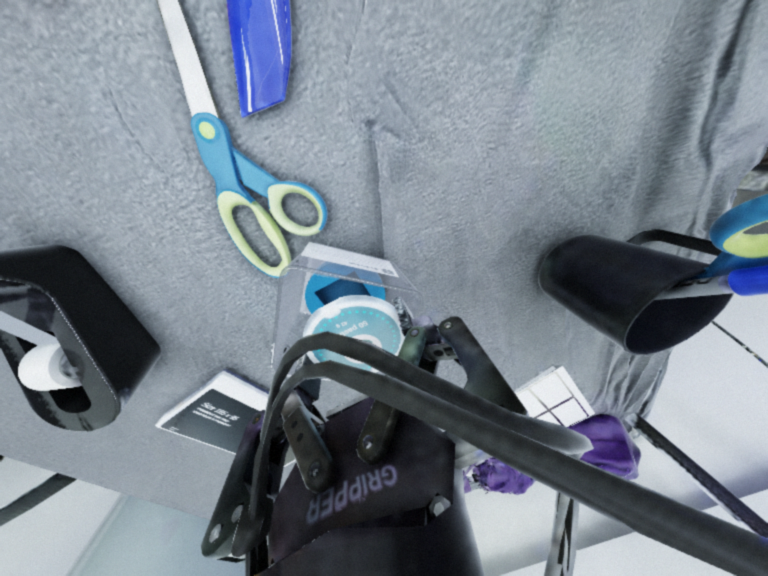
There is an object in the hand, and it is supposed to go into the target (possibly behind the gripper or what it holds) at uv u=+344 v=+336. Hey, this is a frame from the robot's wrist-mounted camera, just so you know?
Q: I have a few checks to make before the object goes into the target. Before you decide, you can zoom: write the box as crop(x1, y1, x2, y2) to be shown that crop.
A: crop(210, 110, 550, 450)
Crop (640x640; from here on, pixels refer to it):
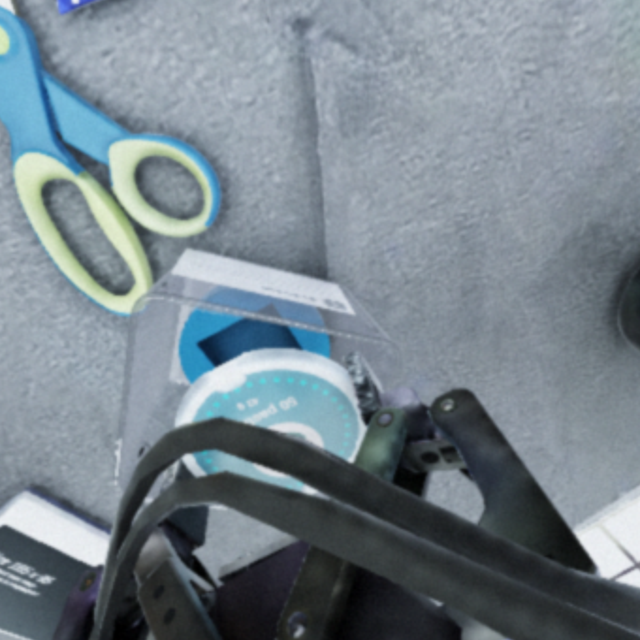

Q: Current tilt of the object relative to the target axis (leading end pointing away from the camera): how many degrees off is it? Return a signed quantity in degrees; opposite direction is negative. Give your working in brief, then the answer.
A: Leading end at (276, 429)
10 mm back along its center line: (277, 447)
If it were straight, that would be at (277, 447)
The difference has a component of 0.1 px away from the camera
At about 1.93 px/mm, that's 0.1 / 1.93 = 0.1 mm
Its back end leans asin(0.1 / 10) = 1° that way, so its leading end points towards the camera
Answer: -1

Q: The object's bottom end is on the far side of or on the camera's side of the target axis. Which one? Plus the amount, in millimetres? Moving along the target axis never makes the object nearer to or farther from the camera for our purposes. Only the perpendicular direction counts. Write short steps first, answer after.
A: Leading end at (276, 429), target at (252, 426)
Gap along the axis ≈ 1.6 mm
Pushed straight in, it lands at (276, 426)
Its miss has a component of 1.8 px away from the camera
Scale that way ≈ 1.89 px/mm
Offset = 1.8 / 1.89 = 1.0 mm
Answer: Far side, 1.0 mm
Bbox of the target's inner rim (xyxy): [116, 294, 402, 514]
